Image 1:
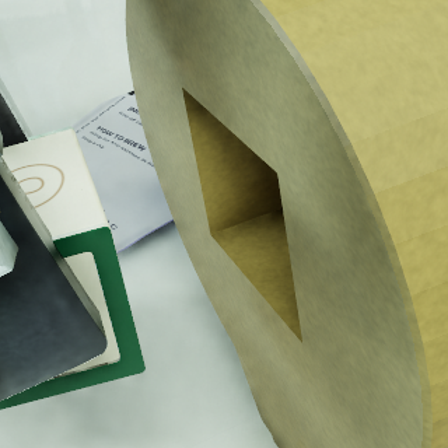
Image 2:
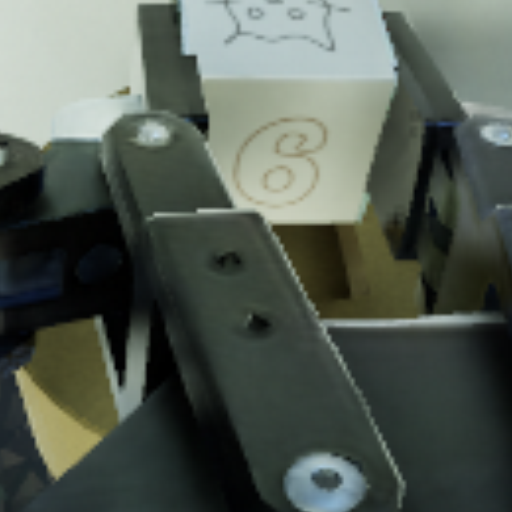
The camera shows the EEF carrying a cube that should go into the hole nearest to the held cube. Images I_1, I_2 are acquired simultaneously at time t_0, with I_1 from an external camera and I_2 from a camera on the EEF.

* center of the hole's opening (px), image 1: (239, 208)
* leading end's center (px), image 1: (108, 242)
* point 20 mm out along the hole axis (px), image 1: (131, 248)
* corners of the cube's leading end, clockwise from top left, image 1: (72, 124), (109, 225), (146, 372), (107, 256)
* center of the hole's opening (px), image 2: (261, 232)
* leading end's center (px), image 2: (256, 154)
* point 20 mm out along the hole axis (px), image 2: (260, 155)
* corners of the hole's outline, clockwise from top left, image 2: (161, 174), (337, 154), (371, 295), (173, 318)
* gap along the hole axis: 23.8 mm
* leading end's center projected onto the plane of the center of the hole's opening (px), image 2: (258, 248)
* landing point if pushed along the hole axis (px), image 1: (238, 194)
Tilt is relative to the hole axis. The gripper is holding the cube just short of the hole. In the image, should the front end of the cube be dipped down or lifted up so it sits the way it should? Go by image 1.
up
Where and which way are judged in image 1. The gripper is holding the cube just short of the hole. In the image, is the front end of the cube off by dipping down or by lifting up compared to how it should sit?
down
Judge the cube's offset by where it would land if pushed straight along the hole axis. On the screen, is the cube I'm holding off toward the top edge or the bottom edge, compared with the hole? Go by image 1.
top
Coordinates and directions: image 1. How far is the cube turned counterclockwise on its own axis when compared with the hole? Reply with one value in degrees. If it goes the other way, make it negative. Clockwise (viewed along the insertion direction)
-2
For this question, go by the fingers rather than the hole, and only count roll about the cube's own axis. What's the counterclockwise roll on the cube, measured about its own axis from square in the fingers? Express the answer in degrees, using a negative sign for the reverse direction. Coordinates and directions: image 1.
-1
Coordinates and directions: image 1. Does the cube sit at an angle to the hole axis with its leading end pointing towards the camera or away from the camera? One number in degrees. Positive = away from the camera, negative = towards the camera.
-7
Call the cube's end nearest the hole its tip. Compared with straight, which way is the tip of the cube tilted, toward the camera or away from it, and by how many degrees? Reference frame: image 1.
Toward the camera, 7°
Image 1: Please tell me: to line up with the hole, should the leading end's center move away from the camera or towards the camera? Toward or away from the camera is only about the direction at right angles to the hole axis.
away
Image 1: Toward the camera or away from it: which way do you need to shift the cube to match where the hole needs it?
Away
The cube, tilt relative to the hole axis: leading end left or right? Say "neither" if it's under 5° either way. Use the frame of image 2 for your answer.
left
